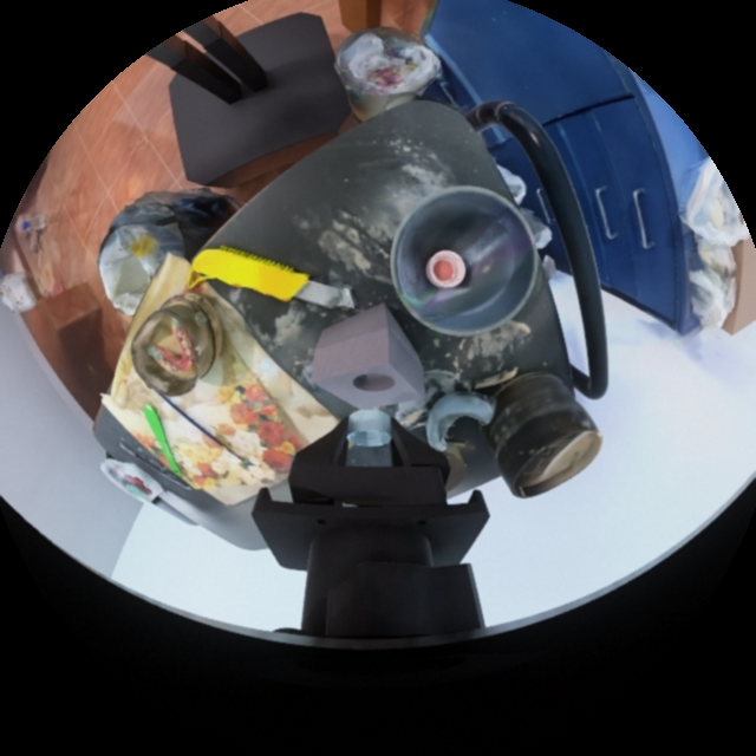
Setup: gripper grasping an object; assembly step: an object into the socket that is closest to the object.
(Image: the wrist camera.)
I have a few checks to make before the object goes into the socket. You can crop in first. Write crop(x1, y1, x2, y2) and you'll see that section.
crop(310, 350, 440, 480)
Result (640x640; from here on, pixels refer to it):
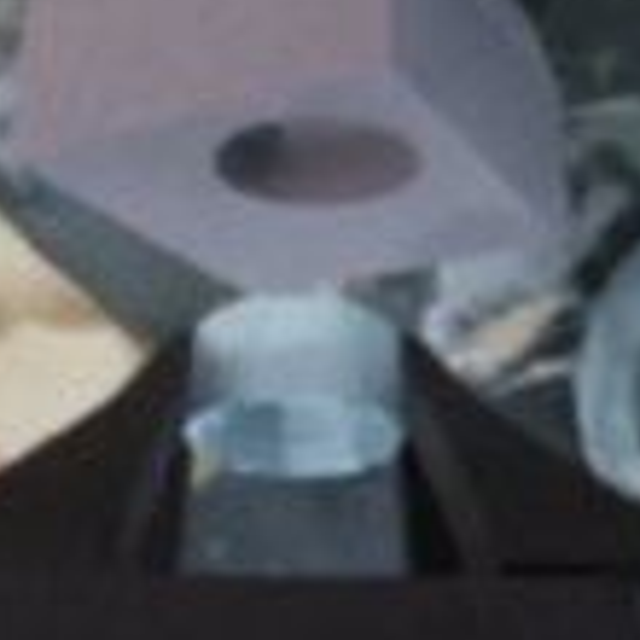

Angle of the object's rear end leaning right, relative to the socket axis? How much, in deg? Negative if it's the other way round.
+0.5

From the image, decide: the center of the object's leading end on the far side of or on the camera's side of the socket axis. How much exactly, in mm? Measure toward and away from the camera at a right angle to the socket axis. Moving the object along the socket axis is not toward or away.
Unclear from this view: somewhere between 9 mm to the camera's side and 1 mm to the far side. I'd look again from closer, or from another side.

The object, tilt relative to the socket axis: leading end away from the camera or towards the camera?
Away

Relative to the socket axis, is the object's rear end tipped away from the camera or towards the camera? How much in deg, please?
8.7 deg towards
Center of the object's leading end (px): (296, 338)
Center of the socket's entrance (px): (317, 165)
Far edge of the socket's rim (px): (316, 206)
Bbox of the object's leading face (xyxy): [194, 290, 397, 379]
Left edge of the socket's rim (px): (212, 163)
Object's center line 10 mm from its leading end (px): (295, 400)
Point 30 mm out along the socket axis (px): (315, 344)
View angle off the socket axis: 65.4 deg
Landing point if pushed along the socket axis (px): (298, 149)
